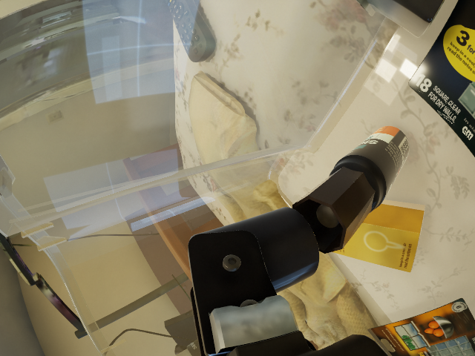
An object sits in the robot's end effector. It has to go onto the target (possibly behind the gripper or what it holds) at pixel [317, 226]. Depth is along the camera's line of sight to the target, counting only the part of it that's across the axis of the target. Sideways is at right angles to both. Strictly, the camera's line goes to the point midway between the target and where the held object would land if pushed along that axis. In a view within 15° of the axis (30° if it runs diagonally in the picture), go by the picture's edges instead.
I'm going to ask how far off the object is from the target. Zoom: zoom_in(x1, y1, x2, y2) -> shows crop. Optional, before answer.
zoom_in(250, 190, 380, 320)
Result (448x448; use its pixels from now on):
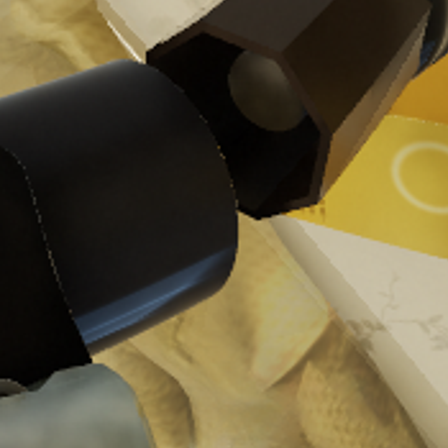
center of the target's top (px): (231, 127)
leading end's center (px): (151, 183)
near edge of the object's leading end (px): (209, 126)
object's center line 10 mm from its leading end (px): (88, 209)
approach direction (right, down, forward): [0.76, -0.39, 0.52]
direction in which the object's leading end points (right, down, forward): [0.91, -0.21, 0.37]
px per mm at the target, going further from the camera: 5.4
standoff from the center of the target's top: 0.0051 m
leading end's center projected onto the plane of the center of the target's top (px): (174, 162)
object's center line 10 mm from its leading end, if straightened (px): (101, 226)
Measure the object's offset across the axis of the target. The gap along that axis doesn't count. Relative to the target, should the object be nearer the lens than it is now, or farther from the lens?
Nearer
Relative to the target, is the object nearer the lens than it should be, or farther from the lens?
Farther
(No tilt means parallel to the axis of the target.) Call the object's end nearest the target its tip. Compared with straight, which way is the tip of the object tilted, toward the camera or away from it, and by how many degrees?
Toward the camera, 2.2°
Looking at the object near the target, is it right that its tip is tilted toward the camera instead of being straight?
Yes
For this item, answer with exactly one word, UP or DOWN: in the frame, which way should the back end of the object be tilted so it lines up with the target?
DOWN
